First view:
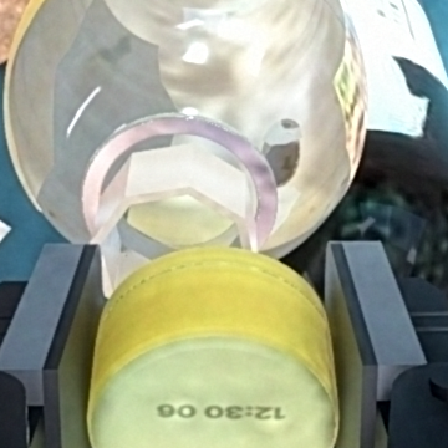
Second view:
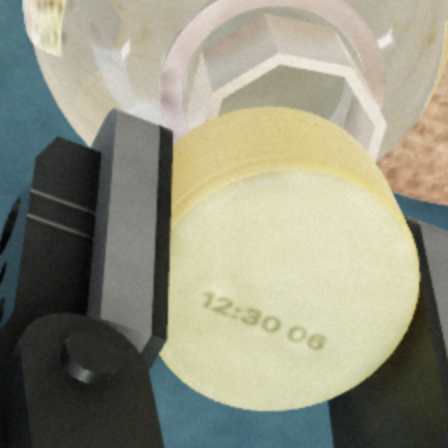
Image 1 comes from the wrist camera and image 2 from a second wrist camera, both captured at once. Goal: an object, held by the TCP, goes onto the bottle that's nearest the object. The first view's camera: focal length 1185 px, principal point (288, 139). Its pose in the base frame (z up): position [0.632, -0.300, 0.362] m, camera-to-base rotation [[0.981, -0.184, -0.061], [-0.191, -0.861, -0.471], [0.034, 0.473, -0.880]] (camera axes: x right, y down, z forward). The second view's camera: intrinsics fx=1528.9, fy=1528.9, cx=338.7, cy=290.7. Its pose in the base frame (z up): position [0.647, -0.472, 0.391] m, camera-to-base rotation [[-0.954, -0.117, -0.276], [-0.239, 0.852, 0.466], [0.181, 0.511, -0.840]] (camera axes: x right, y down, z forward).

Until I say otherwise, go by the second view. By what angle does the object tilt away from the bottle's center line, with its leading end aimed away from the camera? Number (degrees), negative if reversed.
2
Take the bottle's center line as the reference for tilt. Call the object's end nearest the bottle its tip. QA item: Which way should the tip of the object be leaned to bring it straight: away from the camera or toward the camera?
The tip should be leaned 2° toward the camera.
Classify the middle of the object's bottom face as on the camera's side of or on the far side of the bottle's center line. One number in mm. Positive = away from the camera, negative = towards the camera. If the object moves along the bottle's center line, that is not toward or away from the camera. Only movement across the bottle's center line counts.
-2.3
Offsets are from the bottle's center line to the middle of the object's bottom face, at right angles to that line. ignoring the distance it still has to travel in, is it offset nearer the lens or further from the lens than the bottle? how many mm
nearer the lens, 2.3 mm
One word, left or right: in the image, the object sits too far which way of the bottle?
left
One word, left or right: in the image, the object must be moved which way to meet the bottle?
right
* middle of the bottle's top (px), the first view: (174, 258)
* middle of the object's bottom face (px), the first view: (214, 338)
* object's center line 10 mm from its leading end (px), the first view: (213, 391)
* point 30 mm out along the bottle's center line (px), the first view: (162, 392)
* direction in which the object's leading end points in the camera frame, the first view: [-0.05, -0.51, 0.86]
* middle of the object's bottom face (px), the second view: (262, 227)
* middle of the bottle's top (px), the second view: (291, 143)
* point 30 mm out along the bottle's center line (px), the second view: (332, 257)
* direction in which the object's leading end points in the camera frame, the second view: [-0.19, -0.47, 0.86]
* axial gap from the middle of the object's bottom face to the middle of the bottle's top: 22.5 mm
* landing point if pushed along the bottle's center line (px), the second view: (237, 144)
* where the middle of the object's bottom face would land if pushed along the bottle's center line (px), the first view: (217, 243)
